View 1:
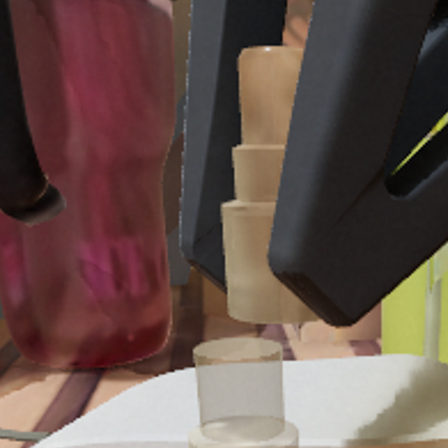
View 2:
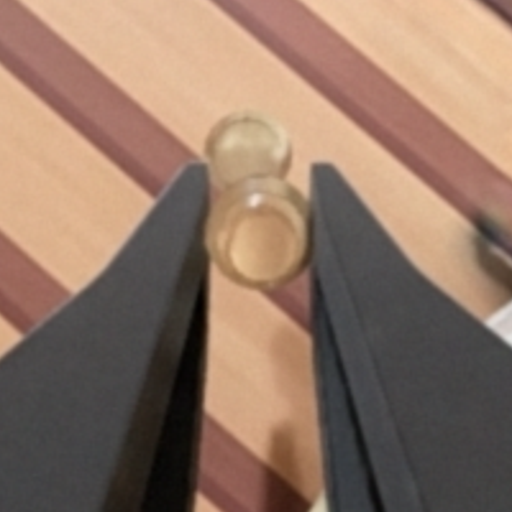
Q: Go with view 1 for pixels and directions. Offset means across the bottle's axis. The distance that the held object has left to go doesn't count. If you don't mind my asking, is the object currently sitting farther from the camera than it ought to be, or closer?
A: farther
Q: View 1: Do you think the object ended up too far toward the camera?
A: No
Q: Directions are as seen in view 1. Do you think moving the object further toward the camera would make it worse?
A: No
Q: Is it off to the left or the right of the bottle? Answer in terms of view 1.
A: right
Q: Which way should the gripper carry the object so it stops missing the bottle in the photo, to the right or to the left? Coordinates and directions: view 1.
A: It should carry it to the left.
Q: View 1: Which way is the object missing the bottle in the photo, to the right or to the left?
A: It's missing it to the right.
